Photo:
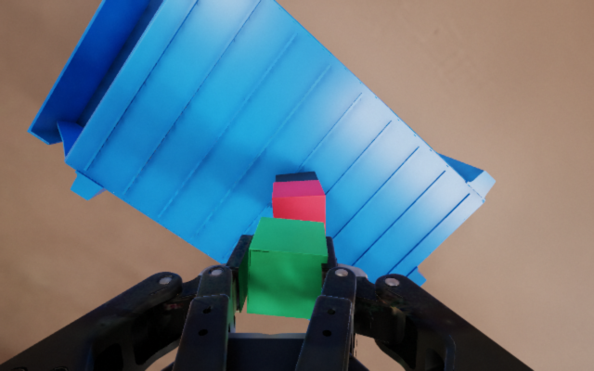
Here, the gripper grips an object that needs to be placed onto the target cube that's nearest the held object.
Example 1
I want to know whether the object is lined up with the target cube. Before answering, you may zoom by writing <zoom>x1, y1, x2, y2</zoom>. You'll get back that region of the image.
<zoom>180, 150, 350, 320</zoom>
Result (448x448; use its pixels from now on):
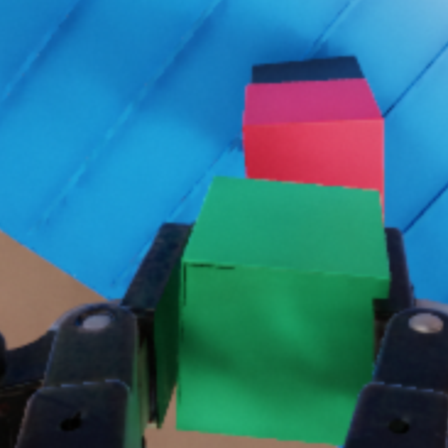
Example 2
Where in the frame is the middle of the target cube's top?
[315, 186]
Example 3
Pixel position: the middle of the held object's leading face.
[290, 255]
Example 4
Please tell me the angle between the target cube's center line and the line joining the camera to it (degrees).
24.7°
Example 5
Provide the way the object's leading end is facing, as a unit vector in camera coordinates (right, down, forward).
[0.04, -0.30, 0.95]
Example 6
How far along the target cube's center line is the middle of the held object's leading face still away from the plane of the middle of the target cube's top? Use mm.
30.7 mm
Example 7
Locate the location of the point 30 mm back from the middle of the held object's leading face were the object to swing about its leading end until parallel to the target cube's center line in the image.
[295, 339]
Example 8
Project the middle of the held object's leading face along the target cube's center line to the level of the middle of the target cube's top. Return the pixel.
[286, 195]
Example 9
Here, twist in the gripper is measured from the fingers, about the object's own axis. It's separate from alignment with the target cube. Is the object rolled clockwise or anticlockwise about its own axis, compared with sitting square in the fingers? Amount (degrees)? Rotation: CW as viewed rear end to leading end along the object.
clockwise, 6.7°
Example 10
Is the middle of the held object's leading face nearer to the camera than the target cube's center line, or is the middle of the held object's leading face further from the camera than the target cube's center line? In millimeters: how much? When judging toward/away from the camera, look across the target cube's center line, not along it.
further, 1.5 mm
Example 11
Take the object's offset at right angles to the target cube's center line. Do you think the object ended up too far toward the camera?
No
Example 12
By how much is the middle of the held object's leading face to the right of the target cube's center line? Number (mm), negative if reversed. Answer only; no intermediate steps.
-7.6
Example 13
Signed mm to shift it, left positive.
-7.6 mm
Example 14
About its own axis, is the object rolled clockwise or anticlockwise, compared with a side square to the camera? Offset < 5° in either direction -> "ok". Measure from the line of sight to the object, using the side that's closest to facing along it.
ok
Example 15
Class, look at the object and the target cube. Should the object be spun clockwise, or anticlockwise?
anticlockwise
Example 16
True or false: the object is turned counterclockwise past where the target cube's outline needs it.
False
